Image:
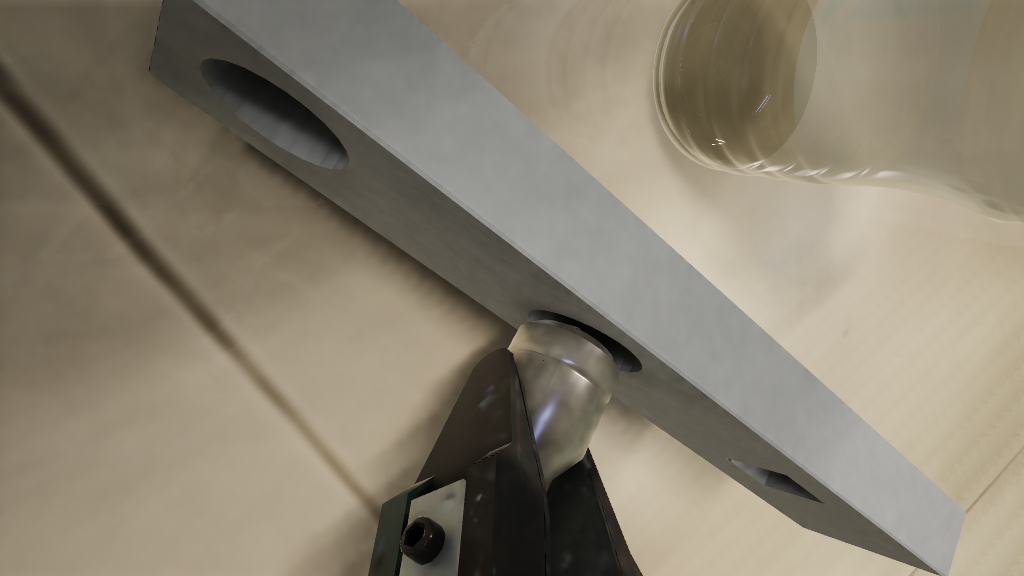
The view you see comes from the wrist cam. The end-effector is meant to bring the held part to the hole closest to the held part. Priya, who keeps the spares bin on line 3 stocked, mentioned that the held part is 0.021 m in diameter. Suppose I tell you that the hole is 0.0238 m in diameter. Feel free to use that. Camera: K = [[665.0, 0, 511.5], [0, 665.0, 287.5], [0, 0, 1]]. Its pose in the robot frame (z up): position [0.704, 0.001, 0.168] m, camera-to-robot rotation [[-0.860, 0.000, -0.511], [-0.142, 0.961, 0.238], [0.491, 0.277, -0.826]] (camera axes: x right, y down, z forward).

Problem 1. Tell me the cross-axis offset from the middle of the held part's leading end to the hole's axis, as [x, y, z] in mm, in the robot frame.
[-1.1, 0.3, 1.2]

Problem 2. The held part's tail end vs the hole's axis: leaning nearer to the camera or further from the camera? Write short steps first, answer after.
If it were straight, the held part would be seen about 76° from end-on
It's seen about 68° from end-on
Its tail end leans 76 - 68 = 8° nearer to the camera, so its leading end points further from the camera
Answer: Nearer

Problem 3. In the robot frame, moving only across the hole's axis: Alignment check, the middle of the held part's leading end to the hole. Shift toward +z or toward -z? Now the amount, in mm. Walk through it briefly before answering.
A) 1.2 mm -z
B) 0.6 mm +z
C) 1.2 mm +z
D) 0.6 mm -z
Move to the right ≈ 1.6 mm, along [-0.70, 0.26, 0.66]
Move further from the camera ≈ -0.2 mm, along [-0.48, 0.51, -0.71]
z: 1.6 × 0.66 + -0.2 × -0.71 = 1.2 mm
Answer: C

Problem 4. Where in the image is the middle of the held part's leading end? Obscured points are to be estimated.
(572, 345)

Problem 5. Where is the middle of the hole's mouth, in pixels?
(583, 341)

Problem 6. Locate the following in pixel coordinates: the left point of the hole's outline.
(527, 314)

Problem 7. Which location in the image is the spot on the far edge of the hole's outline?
(577, 354)

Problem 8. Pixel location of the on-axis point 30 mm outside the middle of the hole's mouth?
(512, 487)

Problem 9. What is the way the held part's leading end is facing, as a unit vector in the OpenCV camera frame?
[0.45, -0.79, 0.41]

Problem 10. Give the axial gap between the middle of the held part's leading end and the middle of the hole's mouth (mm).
1.7

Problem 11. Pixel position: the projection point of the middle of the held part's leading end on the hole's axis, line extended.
(580, 349)

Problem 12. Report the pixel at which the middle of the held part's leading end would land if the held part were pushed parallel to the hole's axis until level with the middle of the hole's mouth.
(575, 338)

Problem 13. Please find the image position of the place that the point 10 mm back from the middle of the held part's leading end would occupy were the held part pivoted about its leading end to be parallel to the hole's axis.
(549, 392)

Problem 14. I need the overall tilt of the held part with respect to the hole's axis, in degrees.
9
